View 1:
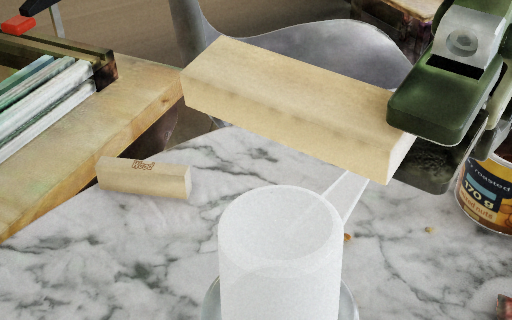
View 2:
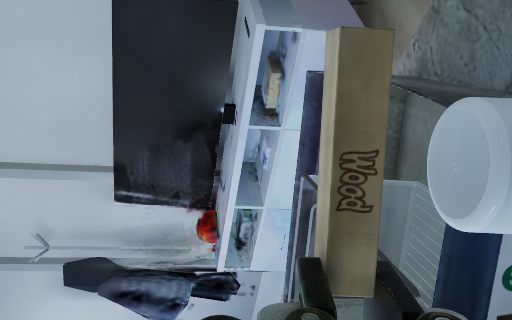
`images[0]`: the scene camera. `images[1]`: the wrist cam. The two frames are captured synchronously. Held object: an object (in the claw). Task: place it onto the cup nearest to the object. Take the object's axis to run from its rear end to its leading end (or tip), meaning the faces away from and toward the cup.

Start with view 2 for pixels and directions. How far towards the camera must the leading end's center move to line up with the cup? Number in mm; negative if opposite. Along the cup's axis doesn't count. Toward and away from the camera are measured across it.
-13.4
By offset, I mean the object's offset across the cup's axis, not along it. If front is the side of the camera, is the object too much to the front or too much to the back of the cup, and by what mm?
Too much to the front, 13.4 mm.
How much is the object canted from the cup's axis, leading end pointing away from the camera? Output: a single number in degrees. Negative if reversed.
-9
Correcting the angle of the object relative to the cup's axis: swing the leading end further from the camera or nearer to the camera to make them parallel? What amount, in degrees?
9° further
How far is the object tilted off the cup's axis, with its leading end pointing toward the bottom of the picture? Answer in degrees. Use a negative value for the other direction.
-1
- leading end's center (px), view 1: (296, 120)
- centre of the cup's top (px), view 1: (280, 221)
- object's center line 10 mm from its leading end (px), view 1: (296, 97)
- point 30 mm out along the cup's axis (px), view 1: (281, 153)
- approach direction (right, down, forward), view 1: [0.02, 0.79, 0.62]
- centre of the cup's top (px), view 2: (456, 163)
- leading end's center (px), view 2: (374, 161)
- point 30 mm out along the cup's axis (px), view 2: (370, 159)
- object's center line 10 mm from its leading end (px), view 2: (340, 160)
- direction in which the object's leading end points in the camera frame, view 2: [1.00, 0.03, 0.03]
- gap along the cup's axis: 34.4 mm
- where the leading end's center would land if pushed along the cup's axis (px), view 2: (480, 165)
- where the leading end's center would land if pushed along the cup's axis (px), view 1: (294, 197)
